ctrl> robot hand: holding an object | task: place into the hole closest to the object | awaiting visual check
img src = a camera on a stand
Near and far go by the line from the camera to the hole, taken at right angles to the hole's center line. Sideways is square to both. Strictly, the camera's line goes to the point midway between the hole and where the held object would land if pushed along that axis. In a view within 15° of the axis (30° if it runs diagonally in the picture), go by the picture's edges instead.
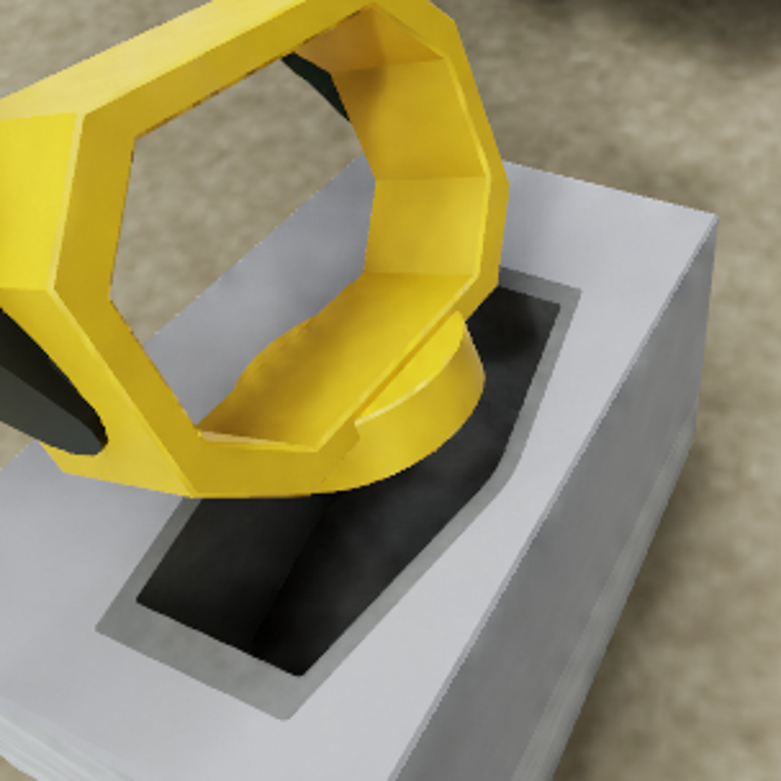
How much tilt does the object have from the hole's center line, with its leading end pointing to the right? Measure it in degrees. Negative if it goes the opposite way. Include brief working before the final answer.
Leading end at (373, 410)
30 mm back along its center line: (236, 140)
If it were straight, that would be at (304, 161)
The difference has a component of 62.6 px to the left
At about 12.84 px/mm, that's 62.6 / 12.84 = 4.9 mm
Its back end leans asin(4.9 / 30) = 9° that way, so its leading end points to the right
So: +9
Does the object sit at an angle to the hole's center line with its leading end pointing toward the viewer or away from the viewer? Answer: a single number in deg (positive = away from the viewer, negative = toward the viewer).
-15
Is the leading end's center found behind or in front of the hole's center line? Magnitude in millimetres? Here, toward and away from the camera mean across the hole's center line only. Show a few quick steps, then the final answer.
Leading end at (373, 410), hole at (380, 430)
Gap along the axis ≈ 3.6 mm
Pushed straight in, it lands at (380, 433)
Its miss has a component of 2.2 px toward the viewer
Scale that way ≈ 7.02 px/mm
Offset = 2.2 / 7.02 = 0.3 mm
So: In front, 0.3 mm
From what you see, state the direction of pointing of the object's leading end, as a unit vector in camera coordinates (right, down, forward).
[0.24, 0.80, 0.56]
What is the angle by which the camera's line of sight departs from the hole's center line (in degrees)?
42°
